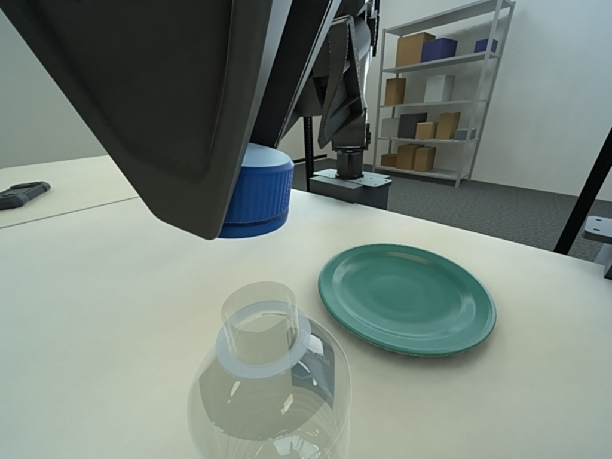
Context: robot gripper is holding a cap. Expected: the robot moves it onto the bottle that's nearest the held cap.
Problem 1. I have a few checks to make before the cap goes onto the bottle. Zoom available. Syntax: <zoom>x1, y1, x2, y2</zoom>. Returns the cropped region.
<zoom>100, 120, 360, 380</zoom>
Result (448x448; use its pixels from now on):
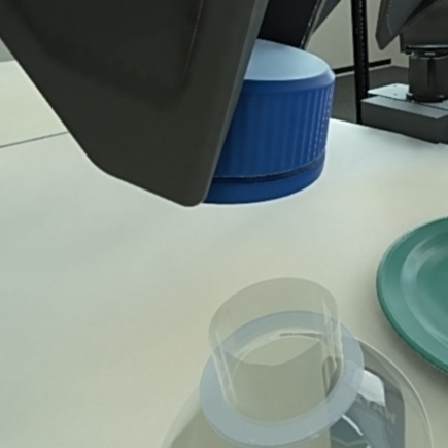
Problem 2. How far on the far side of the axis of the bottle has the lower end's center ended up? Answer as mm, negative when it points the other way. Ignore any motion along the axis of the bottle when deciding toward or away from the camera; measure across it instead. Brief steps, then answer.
Lower end at (225, 154), bottle at (274, 318)
Gap along the axis ≈ 32.7 mm
Pushed straight on, it lands at (257, 317)
Its miss has a component of 4.3 px further from the camera
Scale that way ≈ 3.68 px/mm
Offset = 4.3 / 3.68 = 1.2 mm
Answer: 1.2
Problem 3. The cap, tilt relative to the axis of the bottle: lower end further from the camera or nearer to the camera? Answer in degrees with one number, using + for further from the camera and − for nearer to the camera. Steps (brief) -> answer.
If it were straight, the cap would be seen about 71° from end-on
It's seen about 66° from end-on
Its rear end leans 71 - 66 = 5° nearer to the camera, so its lower end points further from the camera
Answer: 5
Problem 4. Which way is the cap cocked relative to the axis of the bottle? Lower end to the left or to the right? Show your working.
Lower end at (225, 154)
10 mm back along its center line: (226, 89)
If it were straight, that would be at (211, 88)
The difference has a component of 14.5 px to the right
At about 7.39 px/mm, that's 14.5 / 7.39 = 2.0 mm
Its rear end leans asin(2.0 / 10) = 12° that way, so its lower end points to the left
Answer: Left
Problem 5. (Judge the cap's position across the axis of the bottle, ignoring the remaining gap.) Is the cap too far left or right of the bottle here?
left
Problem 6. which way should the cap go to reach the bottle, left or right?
right
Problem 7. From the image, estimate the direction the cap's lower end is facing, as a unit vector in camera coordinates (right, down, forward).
[-0.17, 0.88, 0.45]
